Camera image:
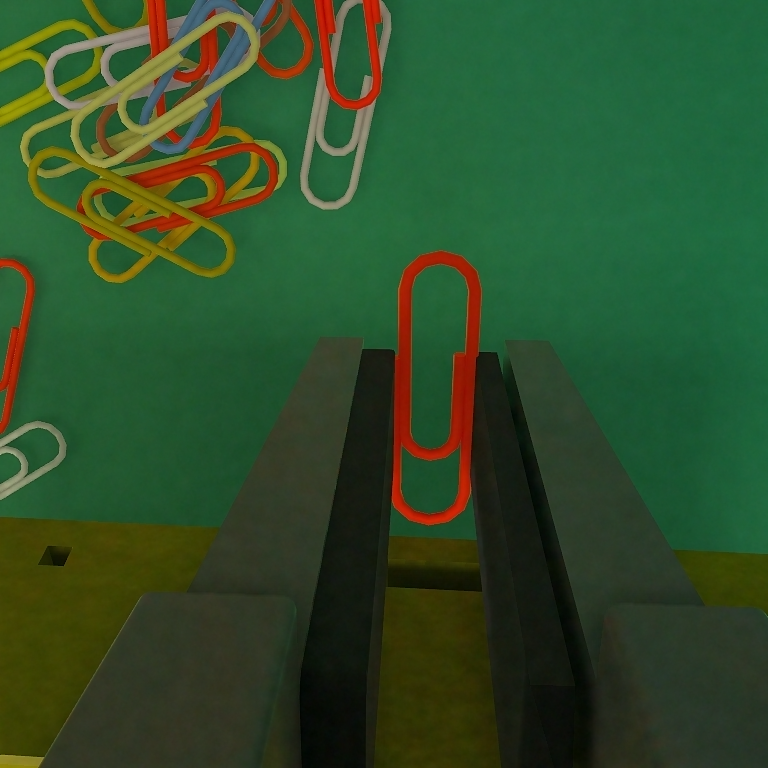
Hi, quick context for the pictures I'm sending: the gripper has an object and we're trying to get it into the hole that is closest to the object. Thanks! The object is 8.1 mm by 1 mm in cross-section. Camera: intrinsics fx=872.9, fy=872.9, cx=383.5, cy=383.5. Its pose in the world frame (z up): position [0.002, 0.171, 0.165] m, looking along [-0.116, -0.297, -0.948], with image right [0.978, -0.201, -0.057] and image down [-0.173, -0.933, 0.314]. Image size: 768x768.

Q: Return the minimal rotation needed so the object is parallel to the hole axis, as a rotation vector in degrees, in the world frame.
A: [11, -2, -1]
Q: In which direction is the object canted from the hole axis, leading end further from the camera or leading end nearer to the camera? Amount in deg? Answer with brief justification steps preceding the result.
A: If it were straight, the object would be seen about 46° from end-on
It's seen about 57° from end-on
Its rear end leans 57 - 46 = 11° further from the camera, so its leading end points nearer to the camera
So: Nearer, 11°
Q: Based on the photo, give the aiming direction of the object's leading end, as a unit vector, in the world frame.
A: [-0.21, -0.97, -0.09]
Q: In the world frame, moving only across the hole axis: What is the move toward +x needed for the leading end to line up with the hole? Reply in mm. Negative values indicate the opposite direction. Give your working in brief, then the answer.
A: Move to the right ≈ 1.2 mm, along [0.97, -0.23, 0.02]
Move further from the camera ≈ -3.9 mm, along [0.09, 0.28, -0.96]
x: 1.2 × 0.97 + -3.9 × 0.09 = 0.8 mm
So: 0.8
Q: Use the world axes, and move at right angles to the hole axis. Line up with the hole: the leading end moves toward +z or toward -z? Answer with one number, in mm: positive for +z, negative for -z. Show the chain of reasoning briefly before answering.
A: Move to the right ≈ 1.2 mm, along [0.97, -0.23, 0.02]
Move further from the camera ≈ -3.9 mm, along [0.09, 0.28, -0.96]
z: 1.2 × 0.02 + -3.9 × -0.96 = 3.8 mm
So: 3.8
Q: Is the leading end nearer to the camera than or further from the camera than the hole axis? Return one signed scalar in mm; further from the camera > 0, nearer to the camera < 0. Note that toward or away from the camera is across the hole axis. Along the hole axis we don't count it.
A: 3.9
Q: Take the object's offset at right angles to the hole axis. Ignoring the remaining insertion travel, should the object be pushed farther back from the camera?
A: No.
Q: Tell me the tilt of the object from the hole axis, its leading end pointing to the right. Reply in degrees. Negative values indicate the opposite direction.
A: 1
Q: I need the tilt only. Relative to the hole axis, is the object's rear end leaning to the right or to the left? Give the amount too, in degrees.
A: Left, 1°
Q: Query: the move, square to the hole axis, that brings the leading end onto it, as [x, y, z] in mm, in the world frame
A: [0.8, -1.3, 3.8]
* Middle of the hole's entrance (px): [438, 575]
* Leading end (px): [428, 524]
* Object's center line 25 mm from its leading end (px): [435, 280]
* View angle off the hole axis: 43°
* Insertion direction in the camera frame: [-0.01, 0.82, 0.58]
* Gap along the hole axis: 2.8 mm
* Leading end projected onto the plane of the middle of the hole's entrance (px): [427, 544]
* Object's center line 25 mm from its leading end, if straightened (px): [439, 304]
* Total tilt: 12°
